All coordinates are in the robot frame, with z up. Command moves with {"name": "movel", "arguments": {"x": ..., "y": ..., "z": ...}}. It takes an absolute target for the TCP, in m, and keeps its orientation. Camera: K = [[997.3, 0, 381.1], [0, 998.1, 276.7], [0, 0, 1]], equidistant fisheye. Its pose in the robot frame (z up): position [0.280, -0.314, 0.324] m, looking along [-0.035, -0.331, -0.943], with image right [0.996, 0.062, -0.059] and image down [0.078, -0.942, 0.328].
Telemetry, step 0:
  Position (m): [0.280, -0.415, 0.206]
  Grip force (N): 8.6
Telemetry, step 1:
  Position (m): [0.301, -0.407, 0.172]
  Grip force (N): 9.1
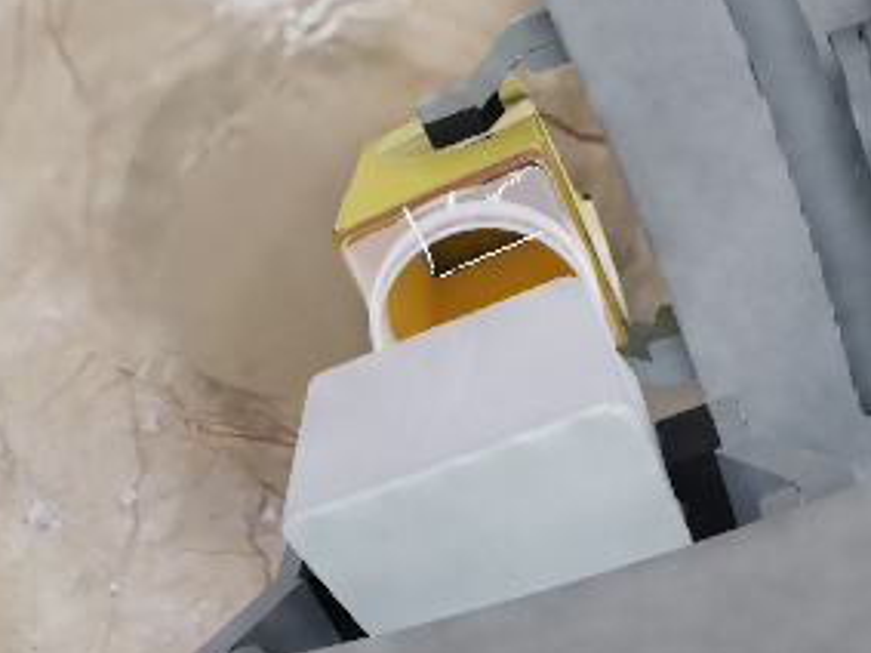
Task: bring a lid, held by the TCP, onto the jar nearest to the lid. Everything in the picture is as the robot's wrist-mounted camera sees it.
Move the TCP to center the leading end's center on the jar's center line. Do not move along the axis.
{"name": "movel", "arguments": {"x": 0.300, "y": -0.402, "z": 0.172}}
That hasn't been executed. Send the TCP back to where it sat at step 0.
{"name": "movel", "arguments": {"x": 0.280, "y": -0.415, "z": 0.206}}
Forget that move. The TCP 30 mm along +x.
{"name": "movel", "arguments": {"x": 0.331, "y": -0.407, "z": 0.172}}
